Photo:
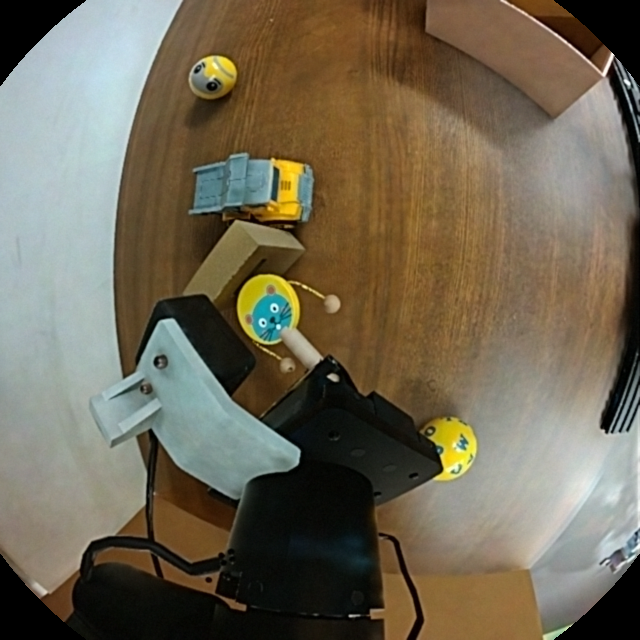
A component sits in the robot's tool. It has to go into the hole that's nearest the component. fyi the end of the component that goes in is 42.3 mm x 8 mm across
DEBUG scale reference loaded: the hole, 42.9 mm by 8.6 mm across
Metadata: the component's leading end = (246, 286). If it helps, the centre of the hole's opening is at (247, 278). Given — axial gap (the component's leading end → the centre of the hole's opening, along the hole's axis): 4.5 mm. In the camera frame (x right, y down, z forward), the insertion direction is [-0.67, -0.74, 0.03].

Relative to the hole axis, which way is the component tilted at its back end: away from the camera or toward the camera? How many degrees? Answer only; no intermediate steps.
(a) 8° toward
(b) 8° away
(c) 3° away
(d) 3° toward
a
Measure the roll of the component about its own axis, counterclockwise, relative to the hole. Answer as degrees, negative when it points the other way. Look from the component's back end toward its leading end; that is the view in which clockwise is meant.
3
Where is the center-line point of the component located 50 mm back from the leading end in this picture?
(288, 333)
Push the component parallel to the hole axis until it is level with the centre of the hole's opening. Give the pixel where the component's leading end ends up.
(242, 282)
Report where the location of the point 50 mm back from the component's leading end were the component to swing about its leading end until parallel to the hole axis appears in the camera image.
(288, 334)
